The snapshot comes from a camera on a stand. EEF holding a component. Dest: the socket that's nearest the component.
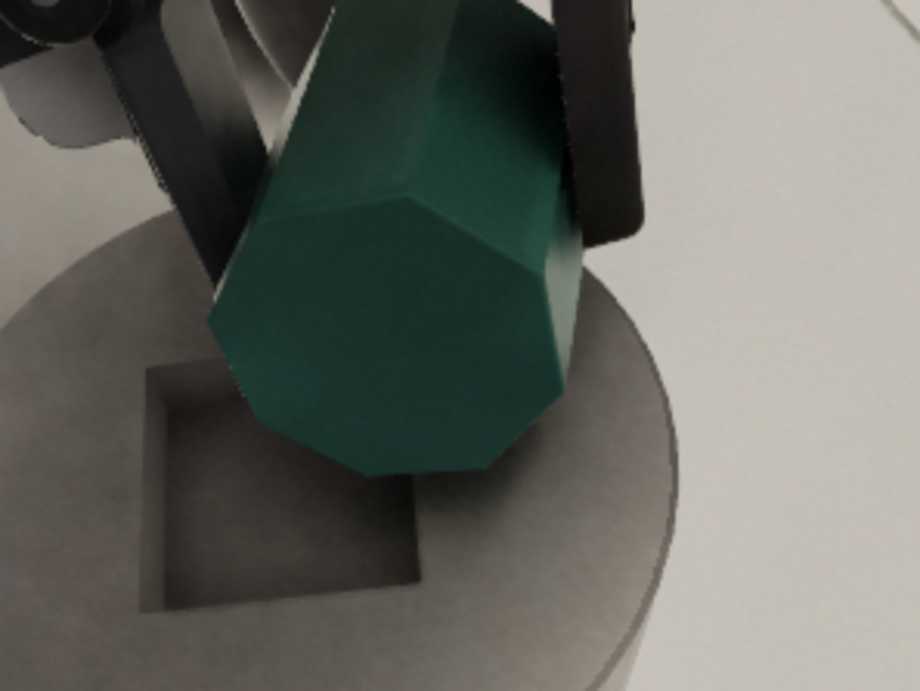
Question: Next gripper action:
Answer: Swing the component's rear end 8° right and 12° towards the camera, pivoting on its leading end. Roll it 13° counterclockwise, as seen from its rear end. Move the component 26.6 mm left and 6.2 mm towards the camera. Then guide it straight in.
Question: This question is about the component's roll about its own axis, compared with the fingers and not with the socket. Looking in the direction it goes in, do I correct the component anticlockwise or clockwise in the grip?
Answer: anticlockwise
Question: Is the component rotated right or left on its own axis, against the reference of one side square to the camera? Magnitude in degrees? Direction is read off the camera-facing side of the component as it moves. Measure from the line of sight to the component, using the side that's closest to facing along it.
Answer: 20° left
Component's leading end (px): (448,360)
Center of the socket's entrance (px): (273,467)
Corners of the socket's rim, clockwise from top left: (145,367), (399,331), (421,583), (138,614)
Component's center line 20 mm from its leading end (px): (411,232)
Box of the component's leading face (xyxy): [354, 252, 534, 478]
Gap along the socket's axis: 6.4 mm
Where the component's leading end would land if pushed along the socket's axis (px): (450,390)
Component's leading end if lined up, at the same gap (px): (264,441)
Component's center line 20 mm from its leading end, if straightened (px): (440,248)
